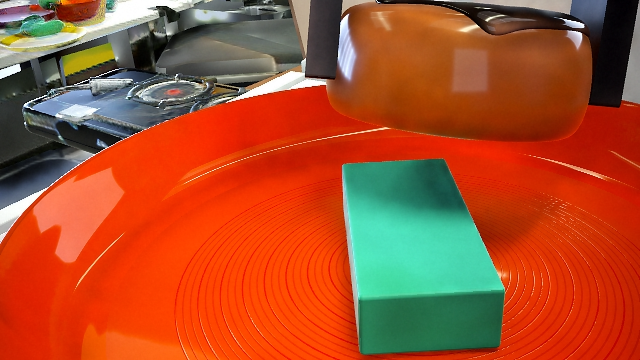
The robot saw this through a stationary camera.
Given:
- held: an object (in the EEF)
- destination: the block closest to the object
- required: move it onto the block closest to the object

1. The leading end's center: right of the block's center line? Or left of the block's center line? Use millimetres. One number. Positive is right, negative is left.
+9
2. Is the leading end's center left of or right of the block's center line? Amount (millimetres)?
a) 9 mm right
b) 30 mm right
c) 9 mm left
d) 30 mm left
a
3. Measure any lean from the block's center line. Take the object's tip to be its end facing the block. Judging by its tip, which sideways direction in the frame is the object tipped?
Left
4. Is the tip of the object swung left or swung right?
It's swung left.
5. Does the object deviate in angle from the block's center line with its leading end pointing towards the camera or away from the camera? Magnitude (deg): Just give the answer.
Towards, 14°
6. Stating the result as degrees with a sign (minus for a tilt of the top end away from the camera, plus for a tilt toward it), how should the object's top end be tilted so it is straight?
+14°
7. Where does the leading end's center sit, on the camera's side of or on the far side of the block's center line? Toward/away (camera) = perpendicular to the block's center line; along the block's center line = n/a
Far side
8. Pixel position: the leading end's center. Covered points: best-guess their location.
(448,119)
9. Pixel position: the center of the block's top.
(409,213)
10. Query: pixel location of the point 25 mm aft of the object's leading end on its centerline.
(462,13)
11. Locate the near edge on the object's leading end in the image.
(456,140)
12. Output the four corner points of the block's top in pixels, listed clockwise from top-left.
(340,161), (445,154), (508,288), (357,298)
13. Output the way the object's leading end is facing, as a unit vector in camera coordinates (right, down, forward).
[-0.09, 0.97, 0.24]
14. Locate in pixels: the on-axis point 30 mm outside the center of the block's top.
(409,88)
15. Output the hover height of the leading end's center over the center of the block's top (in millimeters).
15 mm
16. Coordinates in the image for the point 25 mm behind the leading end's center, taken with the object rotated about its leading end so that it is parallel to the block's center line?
(451,16)
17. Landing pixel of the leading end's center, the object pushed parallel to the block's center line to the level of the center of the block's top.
(446,176)
